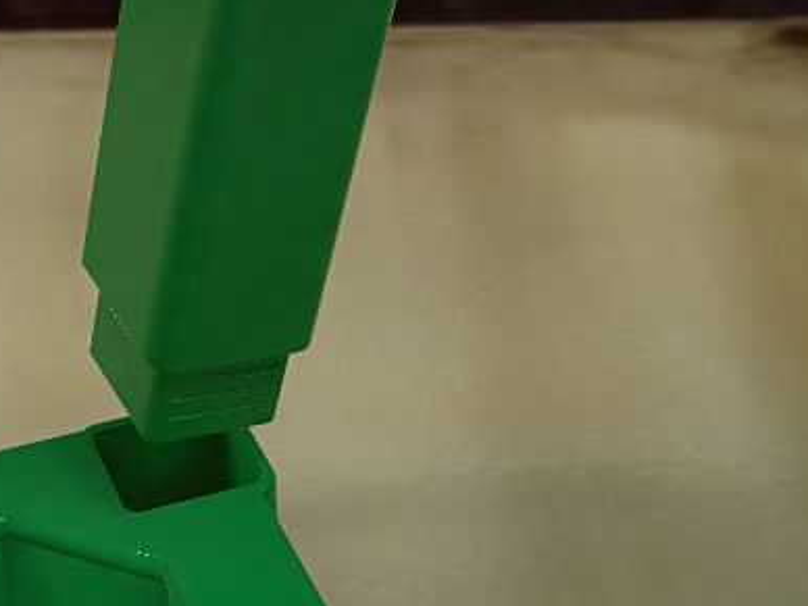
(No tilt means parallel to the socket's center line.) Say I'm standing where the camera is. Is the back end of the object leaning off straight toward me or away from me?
Toward
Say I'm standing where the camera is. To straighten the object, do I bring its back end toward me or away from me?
Away
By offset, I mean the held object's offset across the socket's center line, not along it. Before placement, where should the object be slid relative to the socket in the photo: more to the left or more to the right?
It should be slid more to the left.
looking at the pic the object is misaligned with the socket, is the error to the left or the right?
to the right
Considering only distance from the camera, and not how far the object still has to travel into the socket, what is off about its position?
It is too close to the camera
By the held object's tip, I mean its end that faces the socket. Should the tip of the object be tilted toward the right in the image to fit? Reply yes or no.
yes
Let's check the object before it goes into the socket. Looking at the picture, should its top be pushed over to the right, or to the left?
Left
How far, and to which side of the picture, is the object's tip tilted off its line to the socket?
13° to the left
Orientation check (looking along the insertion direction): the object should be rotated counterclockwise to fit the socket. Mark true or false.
False
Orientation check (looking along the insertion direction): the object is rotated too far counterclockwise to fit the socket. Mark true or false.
True
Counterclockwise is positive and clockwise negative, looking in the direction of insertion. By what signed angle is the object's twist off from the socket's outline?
+7°
